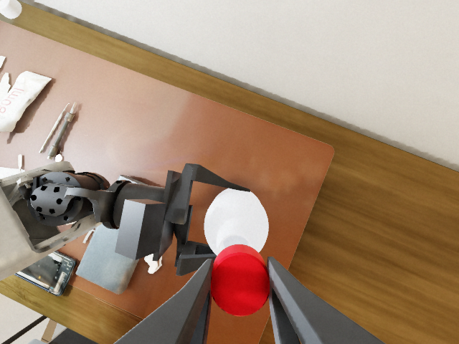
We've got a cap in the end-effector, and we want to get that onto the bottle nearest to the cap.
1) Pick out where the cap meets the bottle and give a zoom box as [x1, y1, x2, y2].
[170, 210, 290, 330]
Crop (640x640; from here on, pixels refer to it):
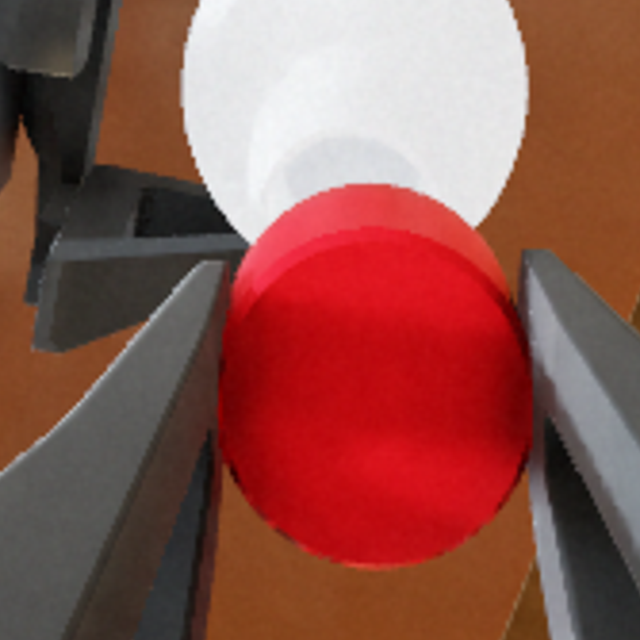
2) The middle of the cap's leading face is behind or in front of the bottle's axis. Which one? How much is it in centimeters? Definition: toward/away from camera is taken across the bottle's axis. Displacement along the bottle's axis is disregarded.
0.34 cm behind
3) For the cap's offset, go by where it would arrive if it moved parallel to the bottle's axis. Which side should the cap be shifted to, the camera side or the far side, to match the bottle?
The camera side, 3.4 mm.
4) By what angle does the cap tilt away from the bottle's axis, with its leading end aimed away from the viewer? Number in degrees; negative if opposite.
1
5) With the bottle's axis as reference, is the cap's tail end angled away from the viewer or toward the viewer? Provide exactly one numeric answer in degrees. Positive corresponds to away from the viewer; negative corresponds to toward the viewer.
-1
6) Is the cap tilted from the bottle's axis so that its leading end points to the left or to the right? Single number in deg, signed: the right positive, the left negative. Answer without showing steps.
-1
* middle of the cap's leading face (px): [370, 330]
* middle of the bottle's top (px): [350, 220]
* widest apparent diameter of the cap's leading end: 302 px
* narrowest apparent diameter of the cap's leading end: 287 px
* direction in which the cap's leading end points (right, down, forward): [0.02, 0.09, 1.00]
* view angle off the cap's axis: 22 degrees
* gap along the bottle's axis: 2.43 cm
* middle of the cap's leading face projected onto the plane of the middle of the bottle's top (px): [368, 248]
